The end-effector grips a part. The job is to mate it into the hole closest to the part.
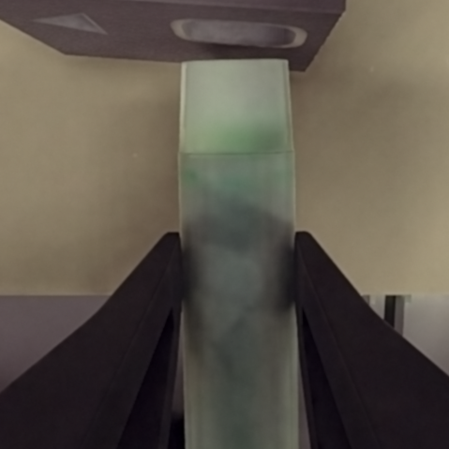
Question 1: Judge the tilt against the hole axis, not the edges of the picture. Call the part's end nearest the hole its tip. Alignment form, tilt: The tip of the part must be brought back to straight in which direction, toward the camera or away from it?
The tip must be brought back 6° away from the camera.

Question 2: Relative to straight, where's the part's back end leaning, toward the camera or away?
It's leaning away from the camera.

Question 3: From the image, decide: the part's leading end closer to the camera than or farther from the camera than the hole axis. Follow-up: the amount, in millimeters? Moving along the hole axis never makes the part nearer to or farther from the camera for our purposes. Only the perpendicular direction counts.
closer, 2.2 mm

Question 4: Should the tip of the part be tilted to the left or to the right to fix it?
The tip should be tilted to the right.

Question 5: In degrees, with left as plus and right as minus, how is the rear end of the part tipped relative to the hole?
-6°
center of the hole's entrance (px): x=238, y=34
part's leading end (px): x=234, y=62
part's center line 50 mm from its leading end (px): x=239, y=278
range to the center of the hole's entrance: 11.7 cm

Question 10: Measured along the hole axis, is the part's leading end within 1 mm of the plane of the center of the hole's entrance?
no
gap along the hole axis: 7.3 mm
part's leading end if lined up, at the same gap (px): x=236, y=64
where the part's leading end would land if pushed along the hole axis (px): x=237, y=32
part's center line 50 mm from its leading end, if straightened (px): x=217, y=285
